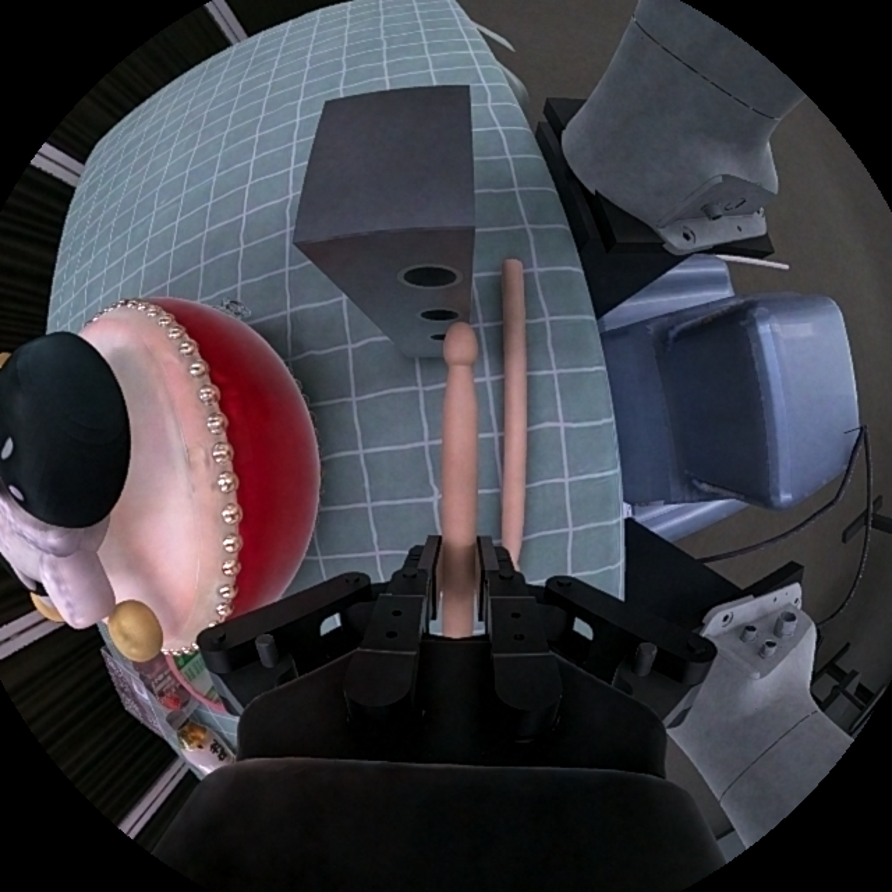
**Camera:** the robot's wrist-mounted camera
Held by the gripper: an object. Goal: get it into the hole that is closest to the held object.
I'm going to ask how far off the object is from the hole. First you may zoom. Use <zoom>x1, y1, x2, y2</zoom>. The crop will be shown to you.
<zoom>350, 300, 530, 480</zoom>
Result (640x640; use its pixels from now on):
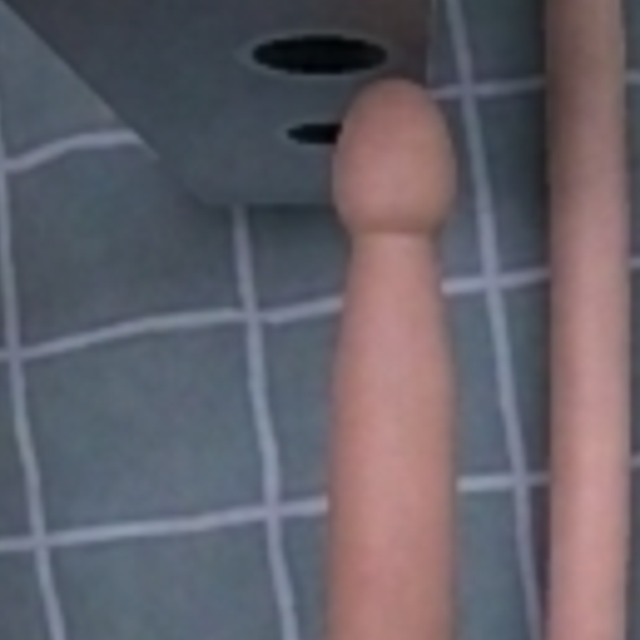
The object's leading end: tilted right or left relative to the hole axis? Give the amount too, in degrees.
0°
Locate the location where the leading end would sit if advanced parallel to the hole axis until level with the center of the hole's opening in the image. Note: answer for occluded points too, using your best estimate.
[394, 60]
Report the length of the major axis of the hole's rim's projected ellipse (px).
138
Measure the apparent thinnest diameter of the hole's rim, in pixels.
39
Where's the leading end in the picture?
[394, 80]
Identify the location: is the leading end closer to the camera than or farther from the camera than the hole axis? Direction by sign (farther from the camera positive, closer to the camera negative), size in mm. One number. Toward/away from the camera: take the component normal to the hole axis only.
2
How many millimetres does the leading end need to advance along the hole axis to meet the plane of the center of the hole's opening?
2 mm
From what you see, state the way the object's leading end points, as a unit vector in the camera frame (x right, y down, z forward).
[0.00, -0.99, -0.12]
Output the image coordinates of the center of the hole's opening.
[320, 56]
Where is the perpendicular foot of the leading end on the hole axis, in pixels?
[319, 76]
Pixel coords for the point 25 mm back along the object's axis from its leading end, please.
[394, 294]
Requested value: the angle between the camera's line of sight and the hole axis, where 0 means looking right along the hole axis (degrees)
73
